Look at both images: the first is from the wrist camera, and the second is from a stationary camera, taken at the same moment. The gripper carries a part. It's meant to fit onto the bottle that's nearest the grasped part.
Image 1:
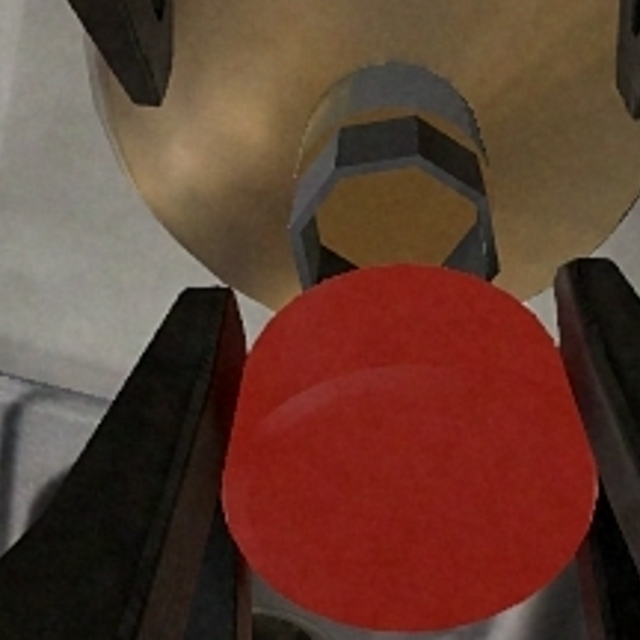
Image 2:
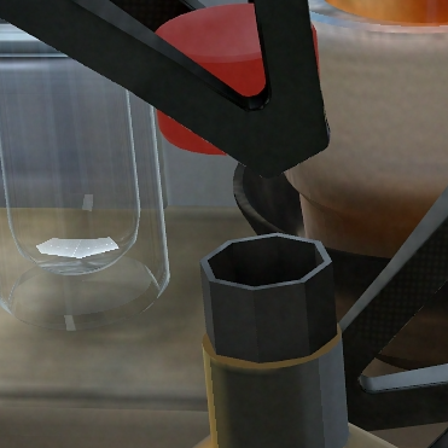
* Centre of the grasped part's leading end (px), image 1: [403, 394]

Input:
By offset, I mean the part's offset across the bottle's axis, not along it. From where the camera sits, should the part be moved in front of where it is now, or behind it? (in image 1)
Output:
in front
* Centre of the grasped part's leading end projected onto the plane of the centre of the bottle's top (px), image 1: [398, 270]

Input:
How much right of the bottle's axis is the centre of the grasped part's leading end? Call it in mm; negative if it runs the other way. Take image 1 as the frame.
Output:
0.3
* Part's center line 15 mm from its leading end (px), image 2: [234, 53]
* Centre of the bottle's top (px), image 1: [395, 252]
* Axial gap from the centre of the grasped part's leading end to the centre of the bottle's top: 29.3 mm
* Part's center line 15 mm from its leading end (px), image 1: [409, 482]
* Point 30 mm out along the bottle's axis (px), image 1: [399, 377]
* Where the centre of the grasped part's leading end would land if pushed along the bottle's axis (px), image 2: [252, 262]
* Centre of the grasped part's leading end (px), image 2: [241, 125]

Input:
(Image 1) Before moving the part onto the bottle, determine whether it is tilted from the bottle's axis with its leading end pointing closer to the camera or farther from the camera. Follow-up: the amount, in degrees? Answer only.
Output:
0 degrees
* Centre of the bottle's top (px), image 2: [265, 260]

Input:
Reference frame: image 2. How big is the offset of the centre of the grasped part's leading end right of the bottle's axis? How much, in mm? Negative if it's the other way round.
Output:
-2.5
